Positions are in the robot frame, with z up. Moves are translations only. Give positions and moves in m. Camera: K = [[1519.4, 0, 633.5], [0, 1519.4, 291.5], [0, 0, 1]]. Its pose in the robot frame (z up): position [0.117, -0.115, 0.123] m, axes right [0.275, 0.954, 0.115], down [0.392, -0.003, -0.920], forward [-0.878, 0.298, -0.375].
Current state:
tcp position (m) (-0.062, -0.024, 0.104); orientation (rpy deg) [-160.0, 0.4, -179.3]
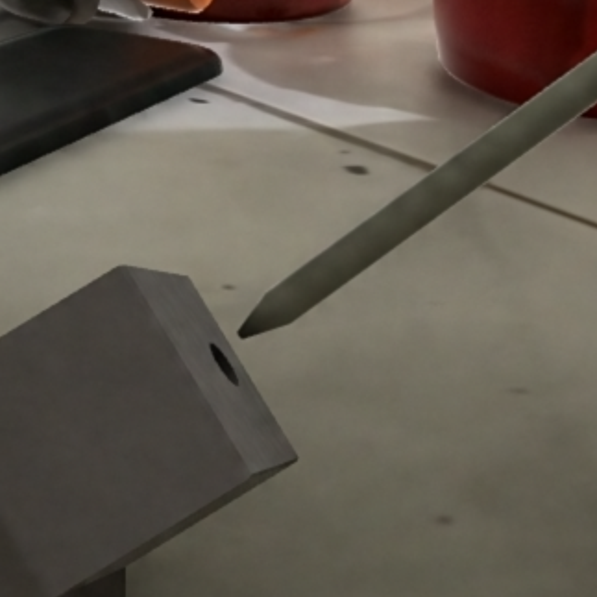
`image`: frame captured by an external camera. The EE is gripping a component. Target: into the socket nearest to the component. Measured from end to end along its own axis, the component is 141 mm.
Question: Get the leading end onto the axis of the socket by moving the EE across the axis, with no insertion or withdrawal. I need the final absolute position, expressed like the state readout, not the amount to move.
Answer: (-0.059, -0.023, 0.103)
